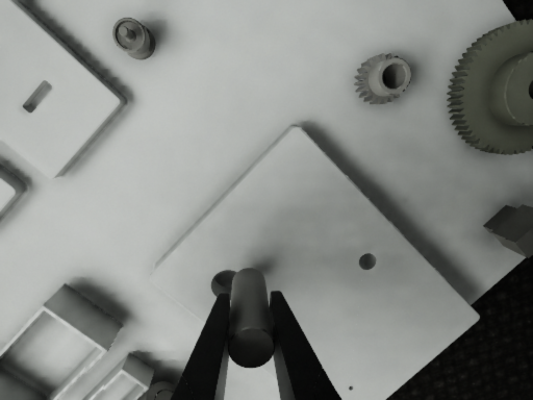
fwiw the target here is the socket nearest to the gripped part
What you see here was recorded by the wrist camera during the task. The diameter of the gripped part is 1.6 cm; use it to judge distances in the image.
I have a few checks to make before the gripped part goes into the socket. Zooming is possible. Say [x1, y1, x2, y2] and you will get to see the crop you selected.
[140, 220, 320, 400]
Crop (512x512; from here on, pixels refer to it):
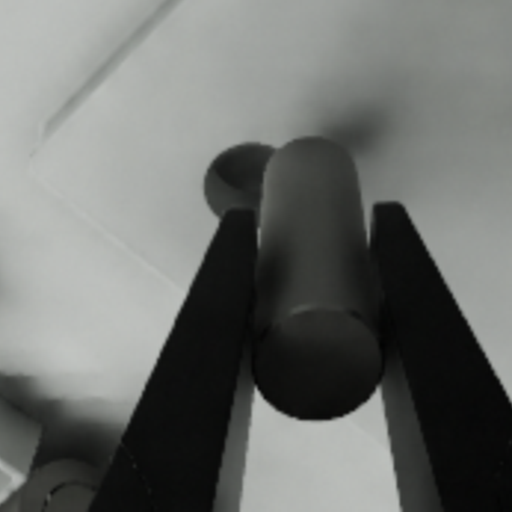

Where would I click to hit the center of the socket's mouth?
(251, 186)

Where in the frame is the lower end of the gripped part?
(310, 179)

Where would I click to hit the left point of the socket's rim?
(203, 187)

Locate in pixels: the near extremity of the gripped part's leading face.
(311, 135)

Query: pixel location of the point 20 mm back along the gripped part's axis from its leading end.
(313, 239)

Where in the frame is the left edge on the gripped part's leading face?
(263, 179)

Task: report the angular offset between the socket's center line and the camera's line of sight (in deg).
28

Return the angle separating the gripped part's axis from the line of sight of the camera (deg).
26

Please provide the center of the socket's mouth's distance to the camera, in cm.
17.6 cm

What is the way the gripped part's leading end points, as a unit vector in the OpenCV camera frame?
[-0.07, -0.21, 0.98]

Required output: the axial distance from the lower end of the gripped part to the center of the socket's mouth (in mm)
8.7

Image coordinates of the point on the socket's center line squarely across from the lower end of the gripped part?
(249, 211)

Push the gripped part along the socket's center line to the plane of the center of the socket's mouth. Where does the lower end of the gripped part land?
(309, 156)

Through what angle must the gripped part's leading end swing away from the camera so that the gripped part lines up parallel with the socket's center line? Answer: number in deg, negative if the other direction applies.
-2

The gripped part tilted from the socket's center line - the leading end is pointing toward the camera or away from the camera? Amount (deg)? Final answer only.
2 degrees away

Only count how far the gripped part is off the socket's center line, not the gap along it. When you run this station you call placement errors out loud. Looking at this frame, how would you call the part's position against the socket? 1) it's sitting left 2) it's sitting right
2

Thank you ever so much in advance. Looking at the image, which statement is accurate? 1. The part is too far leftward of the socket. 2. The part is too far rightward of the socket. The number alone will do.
2

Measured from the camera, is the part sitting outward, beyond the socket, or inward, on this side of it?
Inward

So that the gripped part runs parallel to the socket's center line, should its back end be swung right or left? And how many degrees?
1 degree right
